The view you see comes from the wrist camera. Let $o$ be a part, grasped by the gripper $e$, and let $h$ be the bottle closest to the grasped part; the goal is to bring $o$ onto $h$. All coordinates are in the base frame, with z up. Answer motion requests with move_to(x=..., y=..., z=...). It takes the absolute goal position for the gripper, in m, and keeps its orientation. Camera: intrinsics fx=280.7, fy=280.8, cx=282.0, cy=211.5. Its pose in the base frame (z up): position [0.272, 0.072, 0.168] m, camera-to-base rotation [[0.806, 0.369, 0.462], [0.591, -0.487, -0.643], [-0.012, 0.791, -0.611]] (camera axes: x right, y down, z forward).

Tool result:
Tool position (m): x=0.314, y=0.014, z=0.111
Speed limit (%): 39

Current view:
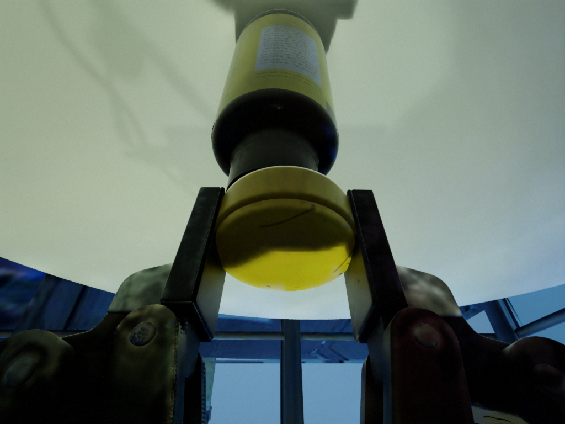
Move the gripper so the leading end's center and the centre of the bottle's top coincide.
move_to(x=0.312, y=0.009, z=0.102)
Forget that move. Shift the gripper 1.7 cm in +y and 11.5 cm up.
move_to(x=0.314, y=0.031, z=0.226)
